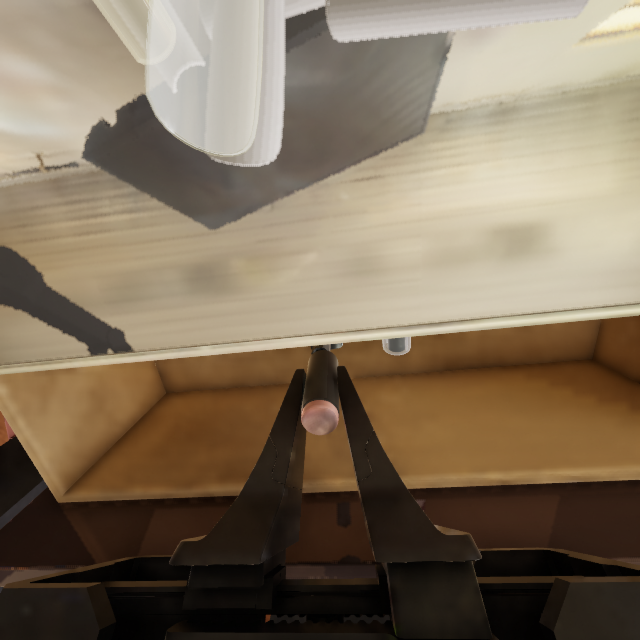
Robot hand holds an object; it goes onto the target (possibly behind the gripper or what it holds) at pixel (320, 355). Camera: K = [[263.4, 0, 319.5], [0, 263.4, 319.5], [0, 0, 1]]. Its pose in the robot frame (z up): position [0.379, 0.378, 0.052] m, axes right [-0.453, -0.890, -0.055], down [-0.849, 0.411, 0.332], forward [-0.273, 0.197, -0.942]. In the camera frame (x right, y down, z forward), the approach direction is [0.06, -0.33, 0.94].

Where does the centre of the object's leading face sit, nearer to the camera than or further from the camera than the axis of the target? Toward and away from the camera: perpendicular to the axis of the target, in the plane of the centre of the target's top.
nearer
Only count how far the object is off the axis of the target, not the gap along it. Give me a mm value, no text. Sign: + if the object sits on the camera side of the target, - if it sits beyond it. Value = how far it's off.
8.3
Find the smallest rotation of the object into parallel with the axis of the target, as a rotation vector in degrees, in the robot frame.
[0, 1, 0]
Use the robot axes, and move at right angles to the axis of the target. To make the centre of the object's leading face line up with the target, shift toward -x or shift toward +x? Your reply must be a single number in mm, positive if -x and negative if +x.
5.9
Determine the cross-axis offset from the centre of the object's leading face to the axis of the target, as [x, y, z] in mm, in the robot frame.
[-5.9, 6.2, 0.0]
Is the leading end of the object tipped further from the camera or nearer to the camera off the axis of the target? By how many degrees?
nearer, 0.9°
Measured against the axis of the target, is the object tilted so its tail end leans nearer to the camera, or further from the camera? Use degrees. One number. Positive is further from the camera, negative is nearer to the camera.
0.9
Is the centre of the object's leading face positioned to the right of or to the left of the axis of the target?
right
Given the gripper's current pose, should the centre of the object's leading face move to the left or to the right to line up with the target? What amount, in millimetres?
left, 2.1 mm
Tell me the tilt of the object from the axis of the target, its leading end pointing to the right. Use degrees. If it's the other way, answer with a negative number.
-0.8
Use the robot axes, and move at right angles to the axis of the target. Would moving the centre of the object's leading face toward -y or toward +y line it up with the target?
+y
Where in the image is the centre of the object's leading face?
(323, 363)
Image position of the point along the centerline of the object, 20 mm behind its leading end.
(322, 383)
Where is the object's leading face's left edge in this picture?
(308, 361)
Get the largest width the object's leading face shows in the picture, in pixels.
30 px
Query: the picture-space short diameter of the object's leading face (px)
26 px
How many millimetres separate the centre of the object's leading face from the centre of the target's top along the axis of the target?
25.1 mm
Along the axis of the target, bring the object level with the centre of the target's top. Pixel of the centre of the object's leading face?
(324, 344)
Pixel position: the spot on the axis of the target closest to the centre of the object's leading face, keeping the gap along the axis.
(318, 375)
